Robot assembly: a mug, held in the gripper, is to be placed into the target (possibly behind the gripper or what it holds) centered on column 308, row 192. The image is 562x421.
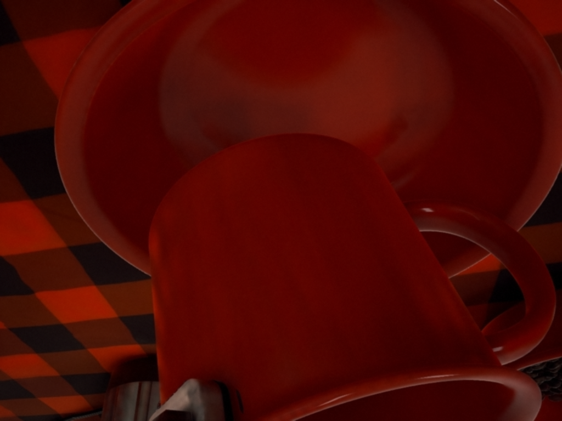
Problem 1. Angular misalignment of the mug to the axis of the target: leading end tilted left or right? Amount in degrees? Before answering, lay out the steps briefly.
Leading end at (271, 224)
50 mm back along its center line: (315, 360)
If it were straight, that would be at (271, 370)
The difference has a component of 44.9 px right
At about 3.74 px/mm, that's 44.9 / 3.74 = 12.0 mm
Its back end leans asin(12.0 / 50) = 14° that way, so its leading end points left
=> left, 14°
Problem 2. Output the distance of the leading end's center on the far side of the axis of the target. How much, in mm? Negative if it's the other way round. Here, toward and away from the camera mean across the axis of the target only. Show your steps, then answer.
Leading end at (271, 224), target at (308, 192)
Gap along the axis ≈ 10.9 mm
Pushed straight in, it lands at (271, 198)
Its miss has a component of 5.3 px farther from the camera
Scale that way ≈ 1.94 px/mm
Offset = 5.3 / 1.94 = 2.7 mm
=> 2.7
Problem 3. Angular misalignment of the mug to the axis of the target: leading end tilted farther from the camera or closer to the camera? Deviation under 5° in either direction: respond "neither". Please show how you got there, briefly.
If it were straight, the mug would be seen about 52° from end-on
It's seen about 50° from end-on
Its back end leans 52 - 50 = 2° closer to the camera, so its leading end points farther from the camera
=> neither
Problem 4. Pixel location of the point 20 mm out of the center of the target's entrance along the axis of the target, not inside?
(311, 240)
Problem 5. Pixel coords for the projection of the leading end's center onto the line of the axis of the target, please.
(310, 218)
